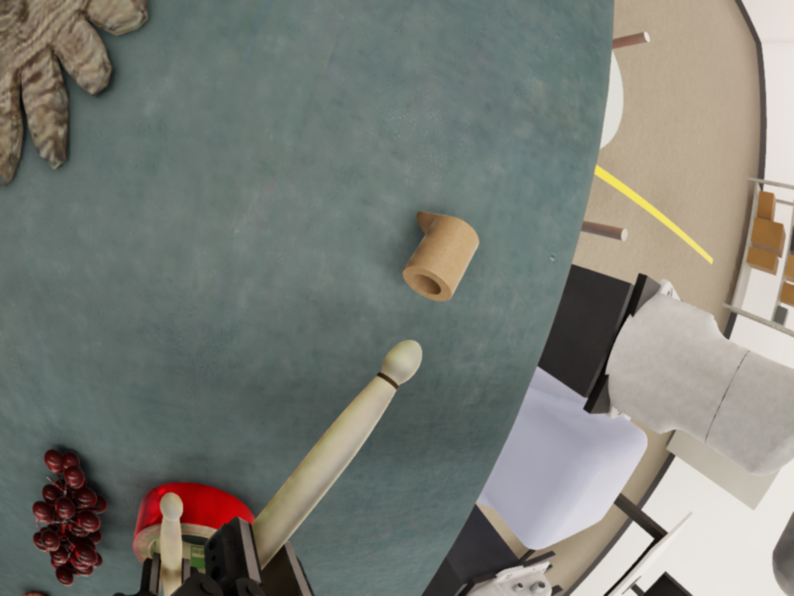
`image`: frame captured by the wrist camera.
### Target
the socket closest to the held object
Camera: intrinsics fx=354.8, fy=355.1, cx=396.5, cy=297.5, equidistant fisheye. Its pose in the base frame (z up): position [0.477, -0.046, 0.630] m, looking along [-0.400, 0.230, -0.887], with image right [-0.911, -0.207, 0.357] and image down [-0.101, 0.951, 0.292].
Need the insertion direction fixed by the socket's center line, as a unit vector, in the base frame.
[-0.51, -0.76, -0.40]
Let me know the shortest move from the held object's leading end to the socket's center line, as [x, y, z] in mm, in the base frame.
[5.0, 3.2, -12.4]
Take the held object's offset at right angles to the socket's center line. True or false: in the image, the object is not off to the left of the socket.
True
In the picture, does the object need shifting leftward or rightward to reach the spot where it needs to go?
It needs shifting leftward.
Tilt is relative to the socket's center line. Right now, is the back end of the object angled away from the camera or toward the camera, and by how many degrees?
Away from the camera, 2 degrees
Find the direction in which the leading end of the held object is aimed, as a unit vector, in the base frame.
[-0.60, -0.73, -0.32]
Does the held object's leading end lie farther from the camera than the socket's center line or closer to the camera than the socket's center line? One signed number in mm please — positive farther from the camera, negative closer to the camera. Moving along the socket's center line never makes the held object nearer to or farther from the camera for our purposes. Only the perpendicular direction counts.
-9.8
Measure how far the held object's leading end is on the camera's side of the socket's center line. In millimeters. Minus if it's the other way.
9.8
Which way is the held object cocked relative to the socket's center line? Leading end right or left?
Right
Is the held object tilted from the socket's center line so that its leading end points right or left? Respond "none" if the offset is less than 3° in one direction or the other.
Right
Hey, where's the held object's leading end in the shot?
(416, 342)
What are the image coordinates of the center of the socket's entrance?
(426, 284)
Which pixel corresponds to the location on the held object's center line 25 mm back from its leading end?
(384, 386)
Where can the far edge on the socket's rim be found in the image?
(423, 290)
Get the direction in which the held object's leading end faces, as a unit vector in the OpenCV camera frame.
[0.58, -0.73, 0.36]
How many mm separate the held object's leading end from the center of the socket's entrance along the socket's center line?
33.5 mm
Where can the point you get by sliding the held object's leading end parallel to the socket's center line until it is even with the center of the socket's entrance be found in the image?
(447, 286)
